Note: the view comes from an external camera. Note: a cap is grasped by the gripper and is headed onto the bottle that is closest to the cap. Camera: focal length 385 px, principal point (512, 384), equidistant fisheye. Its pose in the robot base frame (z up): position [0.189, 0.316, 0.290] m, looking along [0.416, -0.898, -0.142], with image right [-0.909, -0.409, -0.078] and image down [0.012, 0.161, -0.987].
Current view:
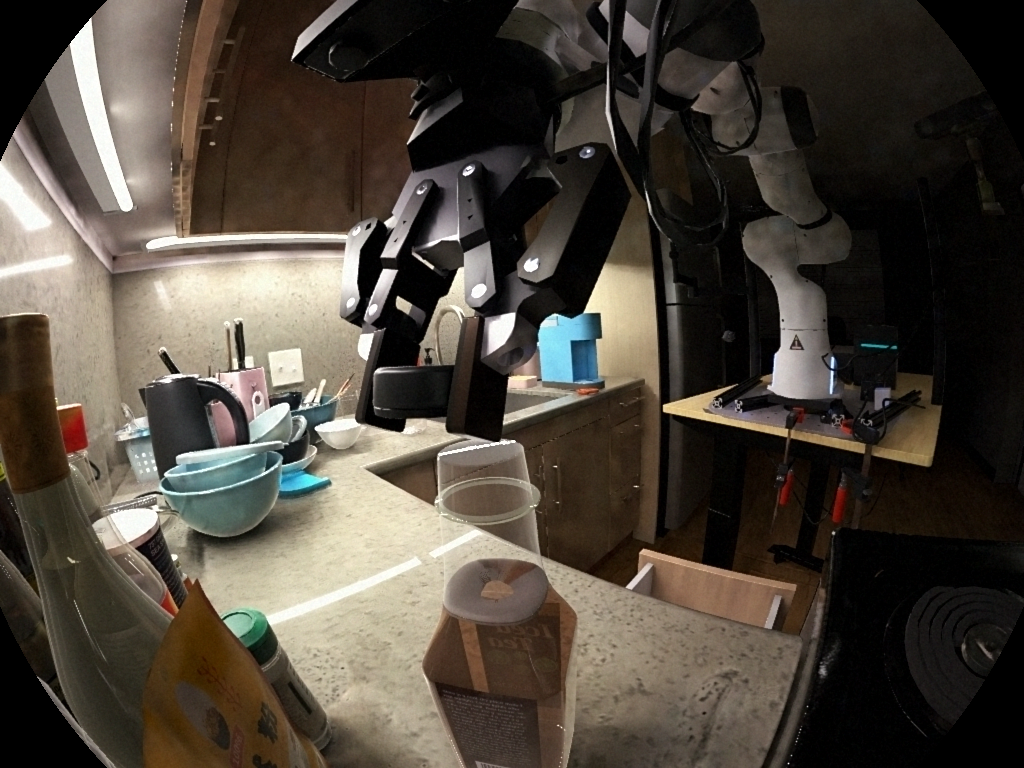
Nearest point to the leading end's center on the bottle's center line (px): (476, 409)

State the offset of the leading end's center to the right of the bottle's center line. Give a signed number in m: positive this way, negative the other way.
-0.0166

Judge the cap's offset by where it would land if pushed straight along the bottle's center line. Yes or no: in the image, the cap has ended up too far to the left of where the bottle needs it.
Yes

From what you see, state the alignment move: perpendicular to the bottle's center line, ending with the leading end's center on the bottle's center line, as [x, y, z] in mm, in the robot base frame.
[-17.2, -4.3, 0.0]
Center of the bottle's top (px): (480, 450)

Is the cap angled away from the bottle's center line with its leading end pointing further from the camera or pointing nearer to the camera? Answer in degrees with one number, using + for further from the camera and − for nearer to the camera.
-4.7

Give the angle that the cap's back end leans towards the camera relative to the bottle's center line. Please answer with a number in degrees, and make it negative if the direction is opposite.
-4.7
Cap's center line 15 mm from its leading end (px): (427, 369)
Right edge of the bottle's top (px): (523, 444)

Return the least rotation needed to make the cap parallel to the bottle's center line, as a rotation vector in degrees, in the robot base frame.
[-6, 0, 0]
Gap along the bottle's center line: 0.0147 m
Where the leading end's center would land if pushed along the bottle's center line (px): (434, 450)
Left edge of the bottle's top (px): (436, 455)

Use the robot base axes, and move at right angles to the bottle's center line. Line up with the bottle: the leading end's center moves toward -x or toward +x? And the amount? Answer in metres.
-x, 0.0172 m
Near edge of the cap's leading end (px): (426, 418)
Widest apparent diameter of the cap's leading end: 109 px
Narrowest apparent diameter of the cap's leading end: 13 px

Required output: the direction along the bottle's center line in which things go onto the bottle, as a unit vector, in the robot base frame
[0.00, 0.00, -1.00]
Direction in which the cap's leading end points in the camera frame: [0.03, 1.00, 0.05]

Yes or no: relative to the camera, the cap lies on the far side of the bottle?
Yes

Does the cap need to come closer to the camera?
Yes.
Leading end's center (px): (429, 411)
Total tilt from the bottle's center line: 5.8 deg
